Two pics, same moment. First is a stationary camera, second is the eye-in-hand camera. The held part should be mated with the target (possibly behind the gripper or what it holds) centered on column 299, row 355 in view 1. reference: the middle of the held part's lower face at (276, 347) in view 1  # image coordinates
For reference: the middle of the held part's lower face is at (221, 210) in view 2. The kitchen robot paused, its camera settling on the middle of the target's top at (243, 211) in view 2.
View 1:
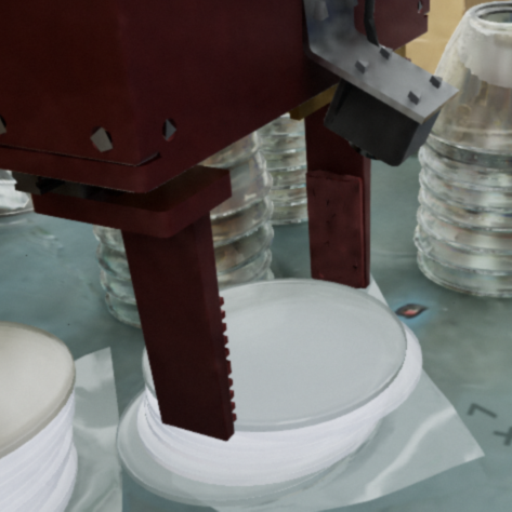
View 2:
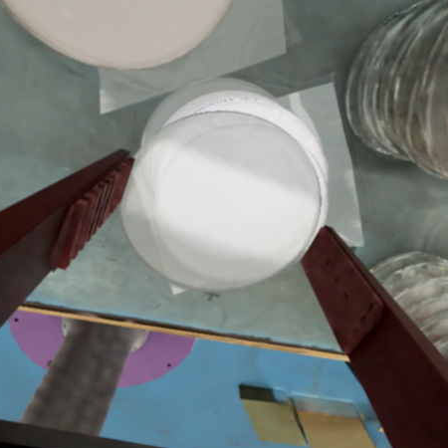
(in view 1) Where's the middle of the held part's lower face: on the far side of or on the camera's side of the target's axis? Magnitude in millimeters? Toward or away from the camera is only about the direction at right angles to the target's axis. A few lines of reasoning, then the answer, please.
View 1: leading end at (276, 347), target at (299, 355)
View 2: leading end at (221, 210), target at (243, 211)
Let g be the gap along the axis, d the offset away from view 1's camera, and s the offset to the right in view 1
s ≈ -7.4 mm
In view 1 it looks 3.1 mm out along the axis: 0.84 g + 0.54 d + 0.01 s = 3.1
In view 2 it looks -8.9 mm across the axis (right is positive): 1.0 d - 0.08 s = -8.9
Solving: g = 9.9 mm, d = -9.5 mm
Answer: 9.5 mm to the camera's side
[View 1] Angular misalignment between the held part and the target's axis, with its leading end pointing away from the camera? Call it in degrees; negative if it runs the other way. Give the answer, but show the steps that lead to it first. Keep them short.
Leading end at (276, 347)
10 mm back along its center line: (274, 322)
If it were straight, that would be at (274, 321)
The difference has a component of 0.2 px towards the camera
At about 1.56 px/mm, that's 0.2 / 1.56 = 0.1 mm
Its tail end leans asin(0.1 / 10) = 1° that way, so its leading end points away from the camera
Answer: 1
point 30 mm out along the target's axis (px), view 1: (293, 278)
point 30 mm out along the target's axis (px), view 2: (251, 249)
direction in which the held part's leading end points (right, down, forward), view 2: [-0.06, -0.31, 0.95]
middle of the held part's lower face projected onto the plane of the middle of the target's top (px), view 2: (221, 200)
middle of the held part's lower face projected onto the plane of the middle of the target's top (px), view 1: (278, 372)
